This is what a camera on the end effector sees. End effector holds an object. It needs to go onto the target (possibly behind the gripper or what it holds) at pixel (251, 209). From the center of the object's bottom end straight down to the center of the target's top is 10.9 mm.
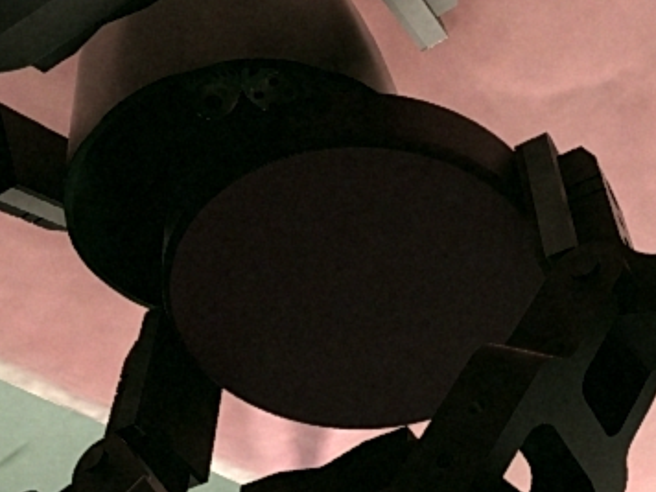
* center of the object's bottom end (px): (360, 262)
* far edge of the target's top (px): (279, 319)
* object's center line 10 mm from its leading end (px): (359, 293)
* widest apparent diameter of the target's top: 365 px
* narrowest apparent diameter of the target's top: 262 px
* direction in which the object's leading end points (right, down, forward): [-0.01, -0.64, 0.77]
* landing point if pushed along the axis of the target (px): (351, 226)

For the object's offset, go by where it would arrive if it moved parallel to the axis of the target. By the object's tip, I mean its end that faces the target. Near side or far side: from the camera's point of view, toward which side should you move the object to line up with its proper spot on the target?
Near side

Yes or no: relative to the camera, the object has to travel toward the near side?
Yes

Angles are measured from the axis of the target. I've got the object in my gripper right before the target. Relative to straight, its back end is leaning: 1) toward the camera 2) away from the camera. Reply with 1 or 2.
1
